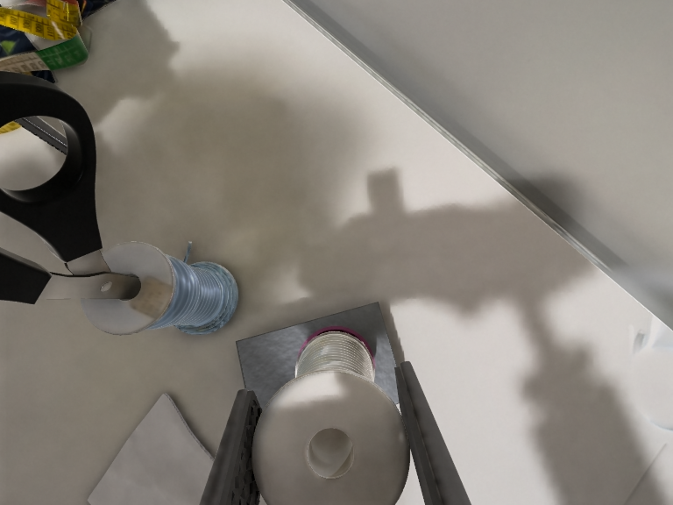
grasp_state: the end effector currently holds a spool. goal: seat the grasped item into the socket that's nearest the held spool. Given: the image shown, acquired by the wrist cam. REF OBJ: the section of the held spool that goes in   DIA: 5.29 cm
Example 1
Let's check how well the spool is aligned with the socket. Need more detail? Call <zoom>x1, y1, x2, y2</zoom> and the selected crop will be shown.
<zoom>200, 275, 430, 505</zoom>
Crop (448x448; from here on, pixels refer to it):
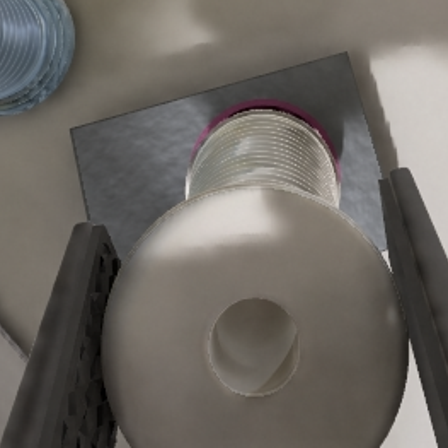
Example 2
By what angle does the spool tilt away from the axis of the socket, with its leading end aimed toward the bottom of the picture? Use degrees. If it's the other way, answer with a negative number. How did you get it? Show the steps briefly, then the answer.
Leading end at (262, 188)
50 mm back along its center line: (260, 238)
If it were straight, that would be at (262, 221)
The difference has a component of 16.9 px toward the bottom of the picture
At about 4.09 px/mm, that's 16.9 / 4.09 = 4.1 mm
Its tail end leans asin(4.1 / 50) = 5° that way, so its leading end points toward the top of the picture
=> -5
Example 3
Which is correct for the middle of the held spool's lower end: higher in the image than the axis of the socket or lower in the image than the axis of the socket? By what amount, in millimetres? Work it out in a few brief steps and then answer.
Leading end at (262, 188), socket at (264, 177)
Gap along the axis ≈ 27.0 mm
Pushed straight in, it lands at (262, 176)
Its miss has a component of 1.5 px toward the top of the picture
Scale that way ≈ 2.72 px/mm
Offset = 1.5 / 2.72 = 0.6 mm
=> 0.6 mm higher
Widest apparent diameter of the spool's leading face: 160 px
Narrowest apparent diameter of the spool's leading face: 153 px
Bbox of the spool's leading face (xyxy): [186, 109, 339, 269]
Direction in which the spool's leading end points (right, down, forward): [0.01, 0.12, 0.99]
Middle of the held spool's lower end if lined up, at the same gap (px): (264, 190)
